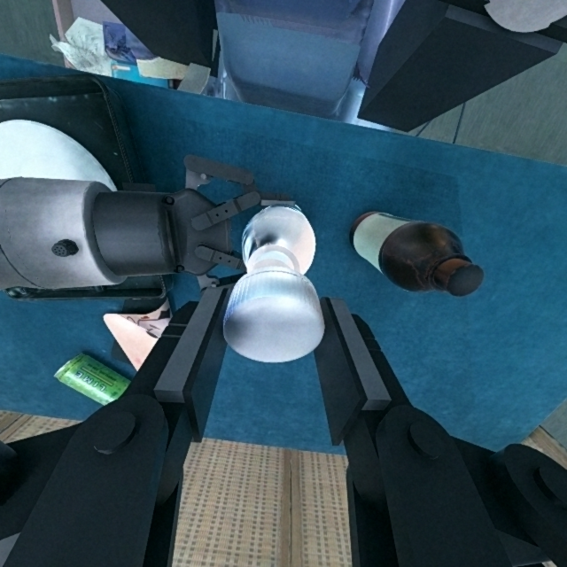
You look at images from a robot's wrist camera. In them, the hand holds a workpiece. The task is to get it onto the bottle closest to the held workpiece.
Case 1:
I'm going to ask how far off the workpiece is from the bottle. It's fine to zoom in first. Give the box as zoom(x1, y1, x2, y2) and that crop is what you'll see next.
zoom(190, 180, 360, 350)
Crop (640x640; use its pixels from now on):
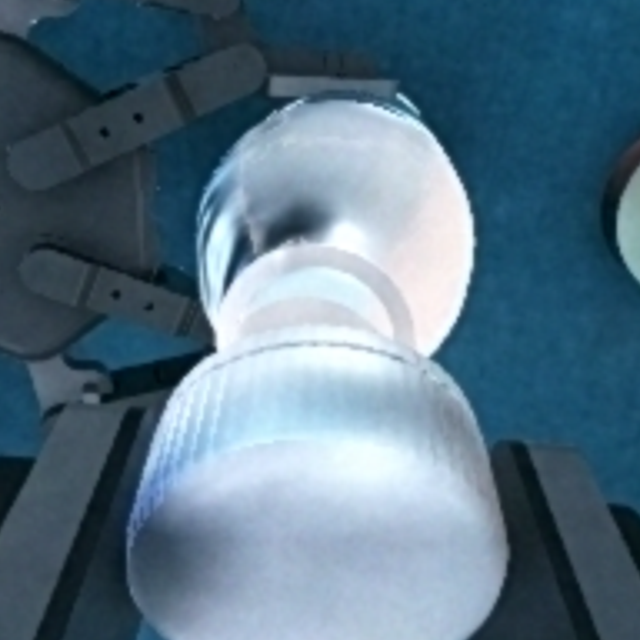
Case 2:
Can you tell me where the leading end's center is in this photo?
x=319, y=453
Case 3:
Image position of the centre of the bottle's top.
x=306, y=382
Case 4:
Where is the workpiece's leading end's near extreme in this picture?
x=350, y=324
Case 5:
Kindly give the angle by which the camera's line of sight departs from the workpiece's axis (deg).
44
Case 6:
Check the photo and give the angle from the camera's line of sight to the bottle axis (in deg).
23
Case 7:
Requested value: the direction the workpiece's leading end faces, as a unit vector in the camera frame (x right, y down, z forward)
[-0.02, -0.63, 0.78]
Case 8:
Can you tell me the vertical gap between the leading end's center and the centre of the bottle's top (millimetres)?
31
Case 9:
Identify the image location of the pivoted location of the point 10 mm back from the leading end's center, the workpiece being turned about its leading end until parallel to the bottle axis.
x=312, y=505
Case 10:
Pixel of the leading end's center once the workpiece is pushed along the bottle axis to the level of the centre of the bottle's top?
x=335, y=348
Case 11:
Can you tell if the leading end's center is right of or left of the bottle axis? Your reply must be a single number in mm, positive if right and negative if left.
3
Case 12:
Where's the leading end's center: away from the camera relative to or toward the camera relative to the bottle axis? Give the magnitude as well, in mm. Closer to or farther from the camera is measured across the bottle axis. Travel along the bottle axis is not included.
6 mm toward
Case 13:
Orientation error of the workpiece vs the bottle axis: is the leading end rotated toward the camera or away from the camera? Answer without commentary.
Toward
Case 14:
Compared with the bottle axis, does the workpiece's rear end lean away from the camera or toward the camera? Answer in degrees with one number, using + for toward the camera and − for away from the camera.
-15
